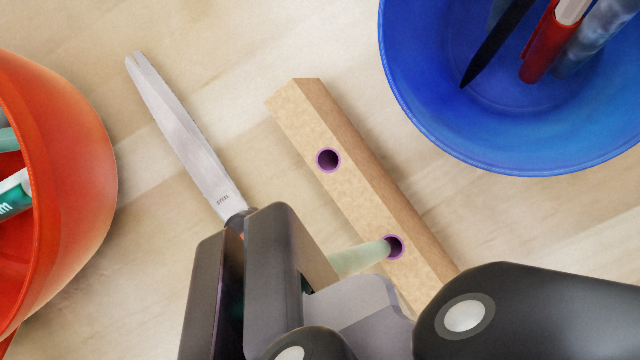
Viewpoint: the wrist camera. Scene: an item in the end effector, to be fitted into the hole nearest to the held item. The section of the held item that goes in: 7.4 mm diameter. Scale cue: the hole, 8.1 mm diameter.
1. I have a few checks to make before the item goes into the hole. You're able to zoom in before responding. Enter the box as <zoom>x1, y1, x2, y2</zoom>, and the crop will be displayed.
<zoom>340, 200, 440, 300</zoom>
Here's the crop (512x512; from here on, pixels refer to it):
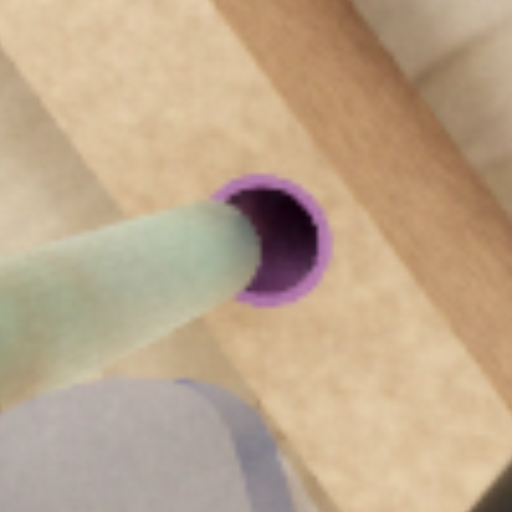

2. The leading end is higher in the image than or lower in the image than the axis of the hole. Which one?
Lower

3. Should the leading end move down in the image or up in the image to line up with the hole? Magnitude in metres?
Up, 0.001 m
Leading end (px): (212, 250)
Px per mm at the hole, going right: 13.8
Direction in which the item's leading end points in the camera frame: [0.22, 0.05, 0.97]
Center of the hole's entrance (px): (263, 240)

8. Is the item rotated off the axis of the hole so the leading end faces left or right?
Left

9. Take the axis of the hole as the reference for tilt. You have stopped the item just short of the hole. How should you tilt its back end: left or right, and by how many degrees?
Left, 2°
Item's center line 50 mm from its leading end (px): (103, 292)
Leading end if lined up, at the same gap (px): (261, 244)
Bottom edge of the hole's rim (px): (262, 295)
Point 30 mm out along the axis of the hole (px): (193, 356)
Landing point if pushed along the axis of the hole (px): (214, 246)

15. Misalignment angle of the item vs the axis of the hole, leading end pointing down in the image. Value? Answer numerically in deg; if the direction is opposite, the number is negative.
12

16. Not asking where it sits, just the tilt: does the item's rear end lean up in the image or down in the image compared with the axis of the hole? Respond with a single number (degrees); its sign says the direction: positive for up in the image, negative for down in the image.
12

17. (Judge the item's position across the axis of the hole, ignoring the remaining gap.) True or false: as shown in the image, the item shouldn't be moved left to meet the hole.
True

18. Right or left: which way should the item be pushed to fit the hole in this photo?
It should be pushed to the right.
